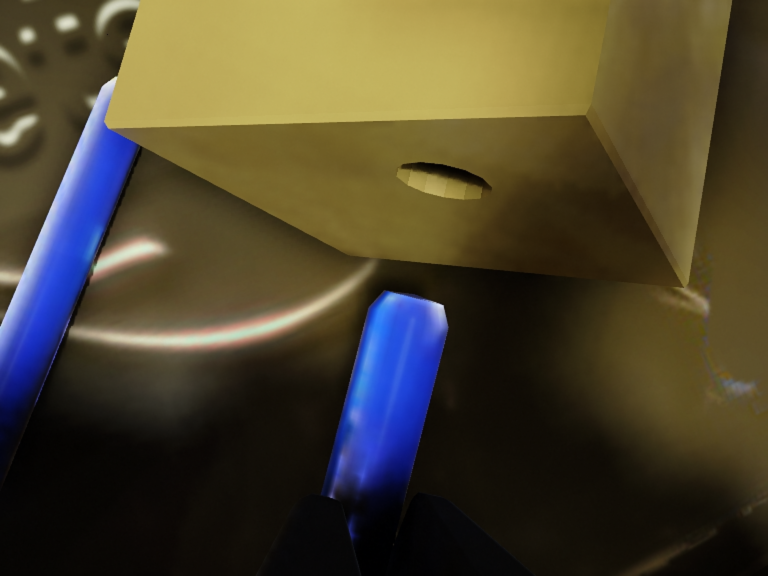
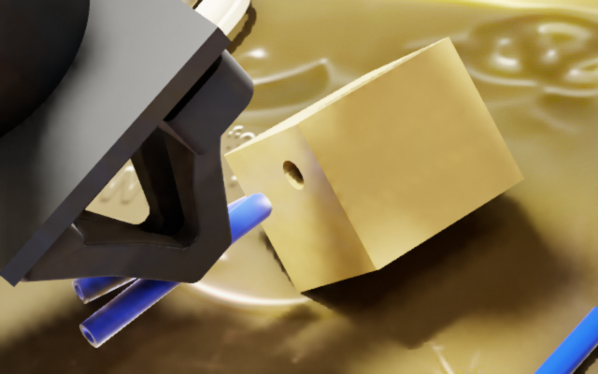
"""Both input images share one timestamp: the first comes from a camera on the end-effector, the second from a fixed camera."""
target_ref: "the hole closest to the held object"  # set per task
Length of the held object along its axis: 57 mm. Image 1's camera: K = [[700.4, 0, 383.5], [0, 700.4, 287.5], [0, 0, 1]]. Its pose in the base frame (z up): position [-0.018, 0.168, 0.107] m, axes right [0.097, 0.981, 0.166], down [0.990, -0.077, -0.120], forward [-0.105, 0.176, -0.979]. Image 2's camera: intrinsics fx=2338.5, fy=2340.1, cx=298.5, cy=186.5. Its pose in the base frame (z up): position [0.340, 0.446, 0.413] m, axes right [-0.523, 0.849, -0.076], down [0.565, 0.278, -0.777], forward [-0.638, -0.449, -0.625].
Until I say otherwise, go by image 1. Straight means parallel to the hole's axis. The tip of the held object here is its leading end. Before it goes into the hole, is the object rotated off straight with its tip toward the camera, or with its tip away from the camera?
It's rotated with its tip toward the camera.
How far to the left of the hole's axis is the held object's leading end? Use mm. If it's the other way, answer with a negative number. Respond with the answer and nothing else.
0
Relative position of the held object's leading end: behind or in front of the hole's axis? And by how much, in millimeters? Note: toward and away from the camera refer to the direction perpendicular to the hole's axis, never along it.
behind, 3 mm
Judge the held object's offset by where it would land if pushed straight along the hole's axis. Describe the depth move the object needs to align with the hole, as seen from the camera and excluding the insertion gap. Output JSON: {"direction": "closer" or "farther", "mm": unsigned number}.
{"direction": "closer", "mm": 3}
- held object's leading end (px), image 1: (414, 294)
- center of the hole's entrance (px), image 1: (443, 181)
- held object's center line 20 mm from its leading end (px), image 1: (356, 525)
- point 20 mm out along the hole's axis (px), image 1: (390, 424)
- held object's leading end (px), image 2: (266, 201)
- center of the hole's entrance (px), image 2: (293, 175)
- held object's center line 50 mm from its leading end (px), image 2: (110, 319)
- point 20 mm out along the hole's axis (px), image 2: (230, 211)
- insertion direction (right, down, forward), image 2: [0.76, -0.45, 0.46]
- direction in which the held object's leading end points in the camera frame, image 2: [0.74, -0.57, 0.36]
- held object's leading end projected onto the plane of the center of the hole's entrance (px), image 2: (294, 184)
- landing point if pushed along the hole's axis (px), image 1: (437, 191)
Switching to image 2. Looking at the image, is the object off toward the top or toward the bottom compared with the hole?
It's off toward the bottom of the image.
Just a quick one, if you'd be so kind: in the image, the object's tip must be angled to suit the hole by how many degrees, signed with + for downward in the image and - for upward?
+6°
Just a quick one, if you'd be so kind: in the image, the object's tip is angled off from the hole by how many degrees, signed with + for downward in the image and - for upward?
-6°
